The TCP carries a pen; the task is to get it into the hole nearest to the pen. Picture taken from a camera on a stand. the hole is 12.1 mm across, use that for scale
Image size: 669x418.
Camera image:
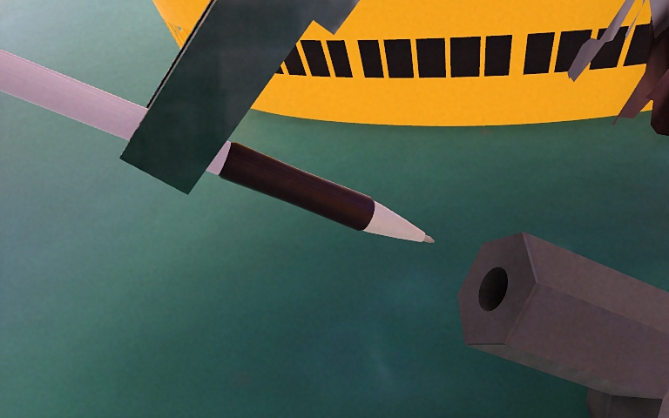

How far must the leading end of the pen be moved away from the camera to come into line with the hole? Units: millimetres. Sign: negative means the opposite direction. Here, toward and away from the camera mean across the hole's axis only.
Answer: -4.8

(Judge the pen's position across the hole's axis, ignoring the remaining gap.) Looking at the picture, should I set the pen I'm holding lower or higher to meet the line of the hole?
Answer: lower

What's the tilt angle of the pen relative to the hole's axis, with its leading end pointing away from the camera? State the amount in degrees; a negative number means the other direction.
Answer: 1

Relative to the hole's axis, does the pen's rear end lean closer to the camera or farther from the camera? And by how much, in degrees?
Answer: closer, 1 degree

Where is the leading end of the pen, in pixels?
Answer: (433, 241)

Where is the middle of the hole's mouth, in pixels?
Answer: (492, 288)

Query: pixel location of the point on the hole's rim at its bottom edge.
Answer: (484, 310)

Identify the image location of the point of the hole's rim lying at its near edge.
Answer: (505, 294)

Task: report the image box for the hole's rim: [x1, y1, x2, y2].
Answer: [478, 267, 507, 311]

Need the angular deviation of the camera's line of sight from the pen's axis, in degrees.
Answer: 63 degrees

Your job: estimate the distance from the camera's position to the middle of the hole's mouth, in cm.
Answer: 16.2 cm

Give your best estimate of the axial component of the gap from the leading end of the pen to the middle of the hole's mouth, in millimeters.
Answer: 18.3 mm

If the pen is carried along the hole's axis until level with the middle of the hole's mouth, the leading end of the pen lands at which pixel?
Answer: (491, 264)
